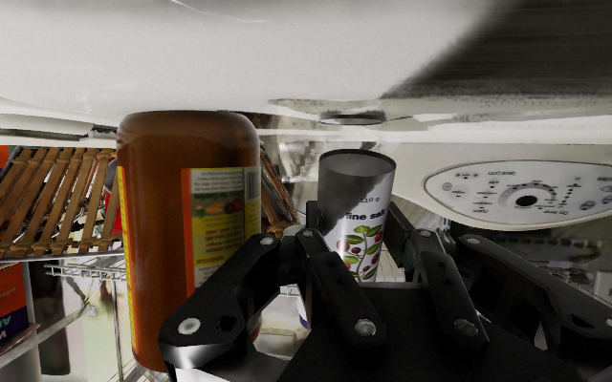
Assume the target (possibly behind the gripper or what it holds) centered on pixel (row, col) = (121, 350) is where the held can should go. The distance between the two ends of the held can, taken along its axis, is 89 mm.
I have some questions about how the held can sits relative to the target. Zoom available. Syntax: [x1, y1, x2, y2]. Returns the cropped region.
[240, 60, 540, 360]
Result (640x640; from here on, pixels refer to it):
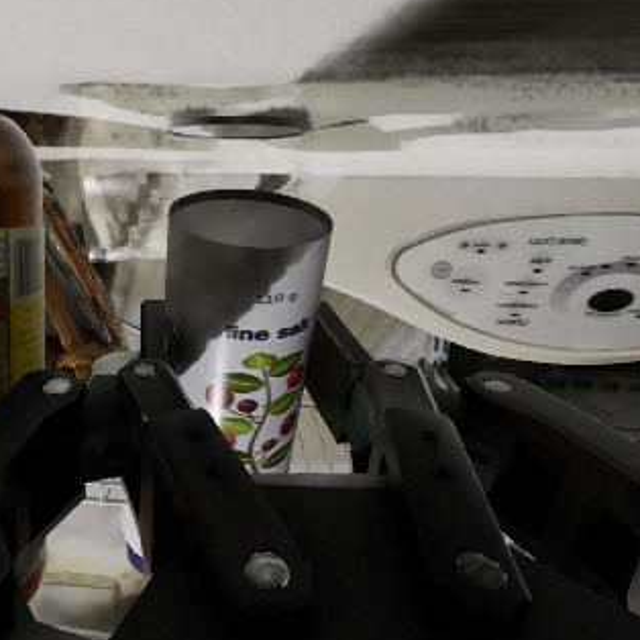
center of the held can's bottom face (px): (249, 214)
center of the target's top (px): (234, 131)
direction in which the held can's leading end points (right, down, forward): [0.02, -0.89, -0.45]

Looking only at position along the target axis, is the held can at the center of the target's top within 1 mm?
no
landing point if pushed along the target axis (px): (253, 125)
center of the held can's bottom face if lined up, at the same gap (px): (231, 213)

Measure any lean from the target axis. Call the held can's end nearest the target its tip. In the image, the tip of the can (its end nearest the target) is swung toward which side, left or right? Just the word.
right

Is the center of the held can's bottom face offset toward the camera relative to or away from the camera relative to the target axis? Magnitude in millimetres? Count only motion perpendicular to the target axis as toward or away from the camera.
Hard to tell from this view: somewhere between 26.0 mm toward and 5.0 mm toward. I'd look again from closer, or from another side.

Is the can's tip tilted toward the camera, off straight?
Yes.

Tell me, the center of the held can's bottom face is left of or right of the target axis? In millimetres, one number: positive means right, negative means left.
4.7

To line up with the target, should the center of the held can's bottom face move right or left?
left
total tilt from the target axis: 19 degrees
